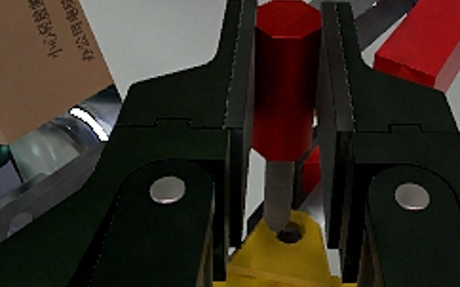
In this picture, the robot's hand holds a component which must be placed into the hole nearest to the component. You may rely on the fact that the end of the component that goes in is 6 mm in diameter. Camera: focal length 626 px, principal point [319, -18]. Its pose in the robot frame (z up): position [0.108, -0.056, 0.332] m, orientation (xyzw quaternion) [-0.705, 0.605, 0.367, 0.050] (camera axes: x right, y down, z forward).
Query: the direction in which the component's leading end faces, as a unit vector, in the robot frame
[-0.99, 0.11, -0.02]
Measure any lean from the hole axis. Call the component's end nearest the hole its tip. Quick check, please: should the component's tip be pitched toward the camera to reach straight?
Yes
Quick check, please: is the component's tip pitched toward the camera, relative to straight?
No
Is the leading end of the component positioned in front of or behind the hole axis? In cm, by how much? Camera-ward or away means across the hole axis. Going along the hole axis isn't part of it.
0.7 cm in front
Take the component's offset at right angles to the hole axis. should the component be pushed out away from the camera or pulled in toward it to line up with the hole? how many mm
pushed out away from the camera, 7 mm
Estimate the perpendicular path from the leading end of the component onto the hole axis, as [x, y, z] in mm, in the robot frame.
[0.0, 1.7, -7.9]
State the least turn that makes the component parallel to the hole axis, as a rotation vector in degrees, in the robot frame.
[0, 3, 1]
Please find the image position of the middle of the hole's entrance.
[289, 230]
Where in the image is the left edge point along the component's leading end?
[264, 222]
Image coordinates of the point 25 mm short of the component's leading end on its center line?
[280, 143]
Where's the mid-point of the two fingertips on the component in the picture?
[287, 41]
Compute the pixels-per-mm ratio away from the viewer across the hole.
3.4
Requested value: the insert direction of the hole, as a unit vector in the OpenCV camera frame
[-0.08, 0.87, 0.48]
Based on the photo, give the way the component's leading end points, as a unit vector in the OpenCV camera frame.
[-0.07, 0.85, 0.53]
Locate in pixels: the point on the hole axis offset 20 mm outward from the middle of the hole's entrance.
[294, 170]
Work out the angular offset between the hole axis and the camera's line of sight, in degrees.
39
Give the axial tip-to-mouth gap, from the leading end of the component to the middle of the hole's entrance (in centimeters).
1.1
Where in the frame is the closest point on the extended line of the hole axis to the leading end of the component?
[292, 197]
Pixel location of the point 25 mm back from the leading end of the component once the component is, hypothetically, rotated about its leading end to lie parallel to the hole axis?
[282, 138]
